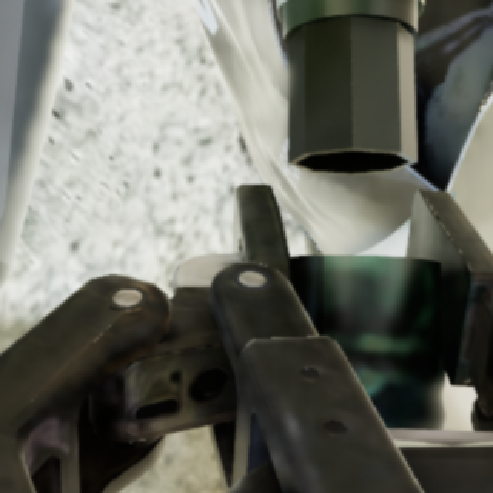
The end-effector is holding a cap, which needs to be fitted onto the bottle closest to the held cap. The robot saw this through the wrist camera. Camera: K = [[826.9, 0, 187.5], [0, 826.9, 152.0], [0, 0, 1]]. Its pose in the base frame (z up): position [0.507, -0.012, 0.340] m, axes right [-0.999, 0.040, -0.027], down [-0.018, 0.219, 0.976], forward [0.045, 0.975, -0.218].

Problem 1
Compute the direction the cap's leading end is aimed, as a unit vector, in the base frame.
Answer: [0.00, -0.01, -1.00]
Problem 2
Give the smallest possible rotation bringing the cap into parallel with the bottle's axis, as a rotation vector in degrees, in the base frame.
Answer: [0, 0, 0]
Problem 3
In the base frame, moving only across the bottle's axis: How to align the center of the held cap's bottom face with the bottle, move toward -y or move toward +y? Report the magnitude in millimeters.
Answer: 10.7 mm +y
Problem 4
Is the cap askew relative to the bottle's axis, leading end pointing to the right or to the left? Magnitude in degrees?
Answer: 0.3 degrees right
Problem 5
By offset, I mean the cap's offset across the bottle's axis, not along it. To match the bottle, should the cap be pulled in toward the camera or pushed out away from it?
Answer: Pushed out
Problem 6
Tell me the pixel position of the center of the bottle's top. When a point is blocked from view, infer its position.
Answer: (351, 162)
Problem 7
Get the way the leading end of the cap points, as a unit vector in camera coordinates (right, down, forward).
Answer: [0.03, -0.98, 0.21]
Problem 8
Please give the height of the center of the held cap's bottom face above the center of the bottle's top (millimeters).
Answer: 21.1
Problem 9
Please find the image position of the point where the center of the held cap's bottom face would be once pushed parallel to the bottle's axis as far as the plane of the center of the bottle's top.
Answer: (352, 150)
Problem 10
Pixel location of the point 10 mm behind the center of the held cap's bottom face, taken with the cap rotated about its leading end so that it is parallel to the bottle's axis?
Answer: (355, 318)
